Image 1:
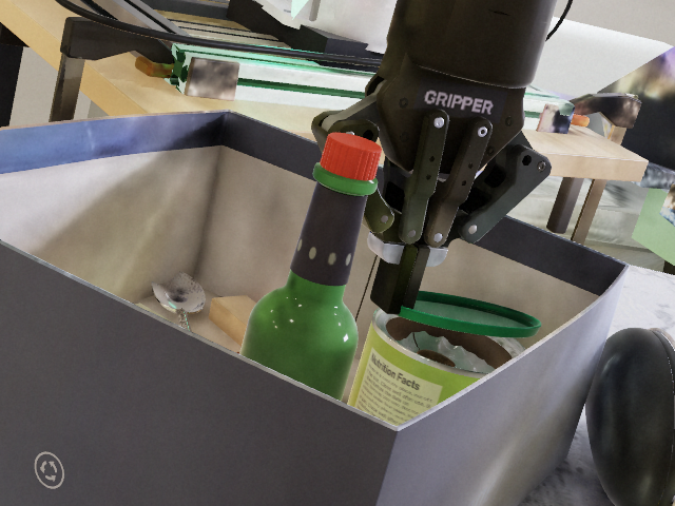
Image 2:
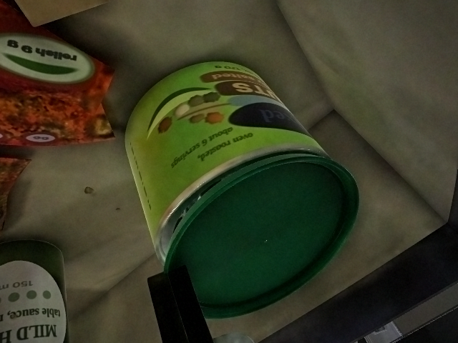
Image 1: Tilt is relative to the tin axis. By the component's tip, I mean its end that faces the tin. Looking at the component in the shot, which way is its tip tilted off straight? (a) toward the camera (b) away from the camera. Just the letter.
a

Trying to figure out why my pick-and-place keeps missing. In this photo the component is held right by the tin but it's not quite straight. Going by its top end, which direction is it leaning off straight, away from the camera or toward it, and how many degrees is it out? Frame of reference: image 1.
Away from the camera, 10°

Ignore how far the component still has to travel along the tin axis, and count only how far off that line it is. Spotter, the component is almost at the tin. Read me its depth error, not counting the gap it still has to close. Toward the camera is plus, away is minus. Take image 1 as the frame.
-1.1 mm

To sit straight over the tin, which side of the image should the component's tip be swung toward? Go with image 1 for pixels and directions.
Left

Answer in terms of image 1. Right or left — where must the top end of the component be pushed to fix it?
It must be pushed to the right.

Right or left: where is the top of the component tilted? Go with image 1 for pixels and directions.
left
